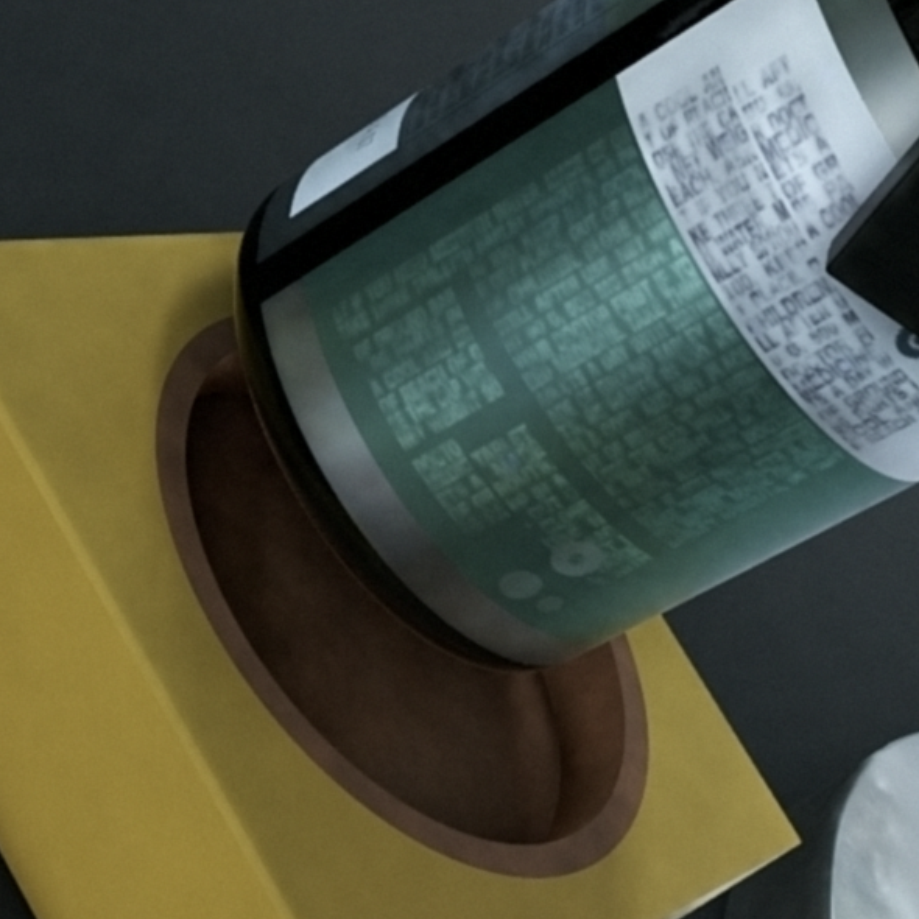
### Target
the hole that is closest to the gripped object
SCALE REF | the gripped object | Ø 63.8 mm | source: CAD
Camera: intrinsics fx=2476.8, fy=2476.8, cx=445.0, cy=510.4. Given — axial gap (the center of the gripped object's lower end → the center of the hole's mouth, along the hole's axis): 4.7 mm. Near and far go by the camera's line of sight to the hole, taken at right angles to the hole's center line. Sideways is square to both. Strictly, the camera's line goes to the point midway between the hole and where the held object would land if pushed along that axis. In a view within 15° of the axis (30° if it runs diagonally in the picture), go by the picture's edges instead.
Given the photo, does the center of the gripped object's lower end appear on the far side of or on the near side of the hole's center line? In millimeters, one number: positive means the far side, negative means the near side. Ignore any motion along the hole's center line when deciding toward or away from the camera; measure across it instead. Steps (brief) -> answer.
Leading end at (403, 436), hole at (417, 581)
Gap along the axis ≈ 4.7 mm
Pushed straight in, it lands at (376, 458)
Its miss has a component of 44.5 px to the far side
Scale that way ≈ 4.53 px/mm
Offset = 44.5 / 4.53 = 9.8 mm
Answer: 9.8
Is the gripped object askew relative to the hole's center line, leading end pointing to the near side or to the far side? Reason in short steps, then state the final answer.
If it were straight, the gripped object would be seen about 60° from end-on
It's seen about 62° from end-on
Its back end leans 62 - 60 = 2° to the far side, so its leading end points to the near side
Answer: Near side
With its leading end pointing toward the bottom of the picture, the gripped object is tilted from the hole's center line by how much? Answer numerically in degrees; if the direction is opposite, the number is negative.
-8
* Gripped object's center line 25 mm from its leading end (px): (574, 335)
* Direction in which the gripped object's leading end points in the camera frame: [-0.77, 0.43, 0.47]
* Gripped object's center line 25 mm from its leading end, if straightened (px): (553, 312)
